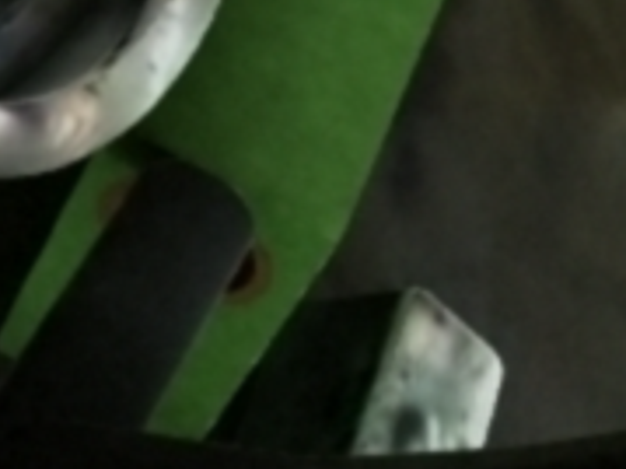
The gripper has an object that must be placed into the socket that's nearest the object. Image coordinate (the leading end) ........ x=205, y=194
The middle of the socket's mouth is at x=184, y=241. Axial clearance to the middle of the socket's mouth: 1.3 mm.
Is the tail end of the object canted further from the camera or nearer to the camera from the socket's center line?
further
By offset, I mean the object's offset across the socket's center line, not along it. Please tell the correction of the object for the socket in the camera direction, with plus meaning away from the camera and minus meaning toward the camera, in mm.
+9.3 mm
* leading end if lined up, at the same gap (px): x=179, y=252
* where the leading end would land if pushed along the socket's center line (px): x=210, y=183
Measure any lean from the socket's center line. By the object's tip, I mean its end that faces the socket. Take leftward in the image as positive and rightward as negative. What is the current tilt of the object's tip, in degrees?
-4°
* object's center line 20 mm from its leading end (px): x=96, y=371
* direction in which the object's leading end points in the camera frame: [0.45, -0.61, 0.66]
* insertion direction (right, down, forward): [0.36, -0.60, 0.72]
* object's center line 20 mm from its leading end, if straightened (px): x=117, y=371
